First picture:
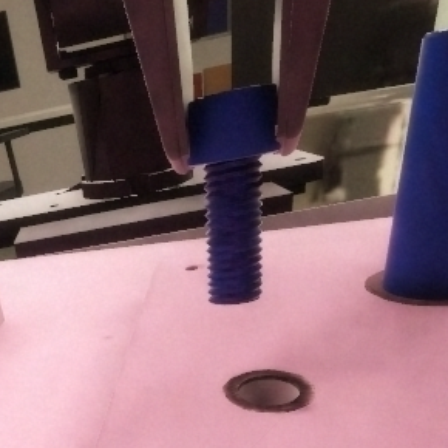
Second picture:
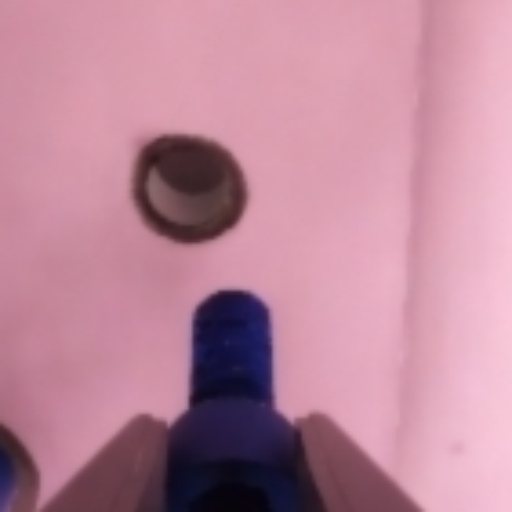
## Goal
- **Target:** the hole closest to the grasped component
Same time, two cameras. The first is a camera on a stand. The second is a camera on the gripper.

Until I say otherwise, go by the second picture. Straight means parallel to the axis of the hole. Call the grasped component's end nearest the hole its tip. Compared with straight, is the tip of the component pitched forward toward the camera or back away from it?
The tip is pitched forward toward the camera.

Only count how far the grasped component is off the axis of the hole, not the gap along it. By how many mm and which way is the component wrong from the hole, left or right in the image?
6.0 mm right

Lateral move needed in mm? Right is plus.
-6.0 mm

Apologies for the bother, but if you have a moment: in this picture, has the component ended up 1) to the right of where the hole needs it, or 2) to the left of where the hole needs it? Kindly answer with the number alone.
1

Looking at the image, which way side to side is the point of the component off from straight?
Left

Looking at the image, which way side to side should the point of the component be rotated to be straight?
Right

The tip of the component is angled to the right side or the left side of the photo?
It is angled to the left side.

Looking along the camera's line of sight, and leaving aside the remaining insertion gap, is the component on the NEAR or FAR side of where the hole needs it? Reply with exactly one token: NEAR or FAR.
FAR
